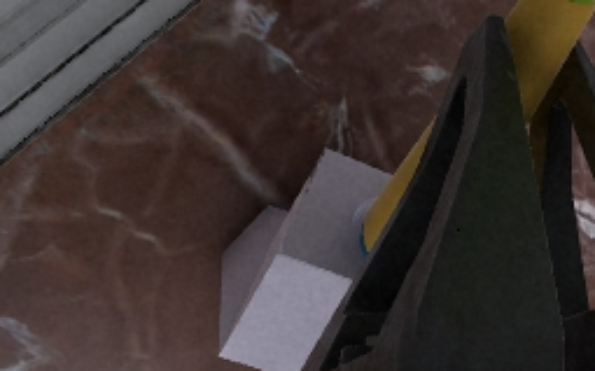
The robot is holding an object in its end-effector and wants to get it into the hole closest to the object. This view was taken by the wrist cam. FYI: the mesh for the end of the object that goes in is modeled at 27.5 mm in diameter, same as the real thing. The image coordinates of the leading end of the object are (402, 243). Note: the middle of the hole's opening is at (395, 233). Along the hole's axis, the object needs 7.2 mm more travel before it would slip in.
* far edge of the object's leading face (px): (423, 211)
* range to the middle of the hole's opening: 21.7 cm
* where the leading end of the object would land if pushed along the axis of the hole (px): (392, 257)
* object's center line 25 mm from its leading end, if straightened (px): (440, 188)
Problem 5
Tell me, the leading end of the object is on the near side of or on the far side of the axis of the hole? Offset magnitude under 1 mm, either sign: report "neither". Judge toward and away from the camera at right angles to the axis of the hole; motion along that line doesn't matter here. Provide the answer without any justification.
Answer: near side
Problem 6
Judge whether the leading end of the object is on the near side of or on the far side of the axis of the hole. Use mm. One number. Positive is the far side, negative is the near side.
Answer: -8.1
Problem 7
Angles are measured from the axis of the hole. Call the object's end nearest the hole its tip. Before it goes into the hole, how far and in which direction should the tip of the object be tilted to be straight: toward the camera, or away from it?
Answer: 7° toward the camera
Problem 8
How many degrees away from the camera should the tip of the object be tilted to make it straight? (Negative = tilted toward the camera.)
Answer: -7°
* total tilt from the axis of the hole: 7 degrees
